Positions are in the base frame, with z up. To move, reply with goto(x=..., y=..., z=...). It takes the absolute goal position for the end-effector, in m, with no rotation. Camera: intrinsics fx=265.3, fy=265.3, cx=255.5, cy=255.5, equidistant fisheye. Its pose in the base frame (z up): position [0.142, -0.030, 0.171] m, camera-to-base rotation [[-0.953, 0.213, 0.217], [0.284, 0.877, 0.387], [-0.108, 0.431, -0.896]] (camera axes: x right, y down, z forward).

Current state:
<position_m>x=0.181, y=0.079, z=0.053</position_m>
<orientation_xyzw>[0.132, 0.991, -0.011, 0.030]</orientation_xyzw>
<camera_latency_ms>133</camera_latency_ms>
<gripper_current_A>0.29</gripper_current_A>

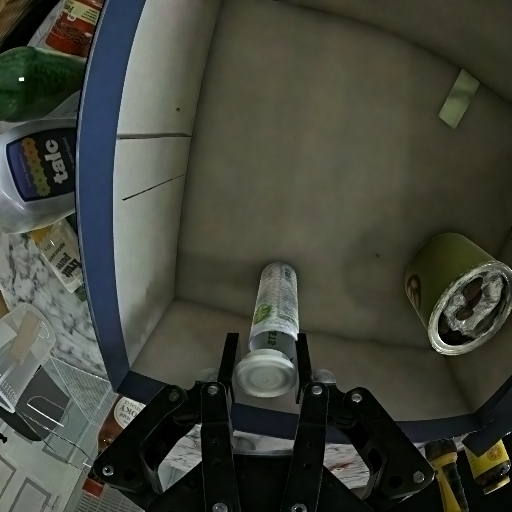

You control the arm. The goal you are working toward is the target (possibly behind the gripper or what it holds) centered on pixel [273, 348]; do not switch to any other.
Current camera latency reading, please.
133 ms
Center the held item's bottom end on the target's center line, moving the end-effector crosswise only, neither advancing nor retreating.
goto(x=0.176, y=0.076, z=0.053)
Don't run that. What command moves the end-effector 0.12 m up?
goto(x=0.181, y=0.079, z=0.173)
